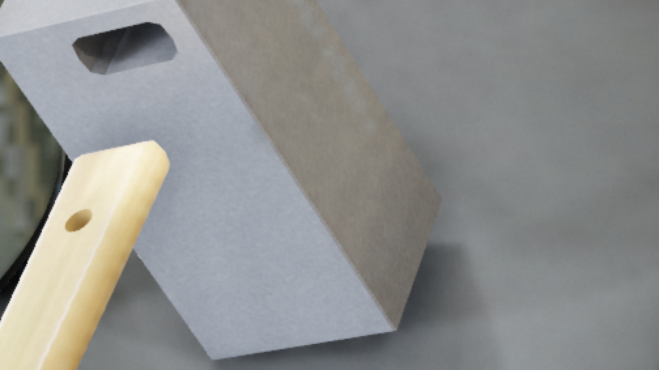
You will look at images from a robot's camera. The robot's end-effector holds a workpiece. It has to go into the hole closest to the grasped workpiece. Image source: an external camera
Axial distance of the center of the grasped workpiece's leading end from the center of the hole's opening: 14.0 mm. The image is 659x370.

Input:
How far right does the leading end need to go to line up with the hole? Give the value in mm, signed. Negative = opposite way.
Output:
-8.1
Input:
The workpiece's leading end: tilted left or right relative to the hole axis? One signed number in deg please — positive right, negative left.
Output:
1
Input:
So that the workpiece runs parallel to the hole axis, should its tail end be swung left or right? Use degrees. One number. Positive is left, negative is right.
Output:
-1
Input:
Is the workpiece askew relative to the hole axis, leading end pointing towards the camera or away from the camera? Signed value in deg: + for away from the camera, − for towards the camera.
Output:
0
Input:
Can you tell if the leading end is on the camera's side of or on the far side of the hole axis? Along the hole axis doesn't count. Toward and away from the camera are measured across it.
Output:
far side
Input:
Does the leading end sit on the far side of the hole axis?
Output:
yes
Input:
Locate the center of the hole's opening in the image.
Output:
(125, 48)
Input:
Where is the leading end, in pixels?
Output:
(125, 156)
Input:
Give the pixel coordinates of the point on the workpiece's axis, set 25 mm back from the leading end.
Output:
(79, 254)
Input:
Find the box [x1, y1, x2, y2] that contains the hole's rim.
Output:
[74, 22, 176, 74]
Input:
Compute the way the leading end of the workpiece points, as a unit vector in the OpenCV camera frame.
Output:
[0.31, -0.67, 0.68]
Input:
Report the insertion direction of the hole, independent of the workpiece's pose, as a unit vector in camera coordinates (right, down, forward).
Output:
[0.30, -0.67, 0.68]
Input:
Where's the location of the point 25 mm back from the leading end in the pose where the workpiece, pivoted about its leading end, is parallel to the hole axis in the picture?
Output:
(80, 254)
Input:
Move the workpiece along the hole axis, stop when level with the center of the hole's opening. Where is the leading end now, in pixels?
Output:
(148, 104)
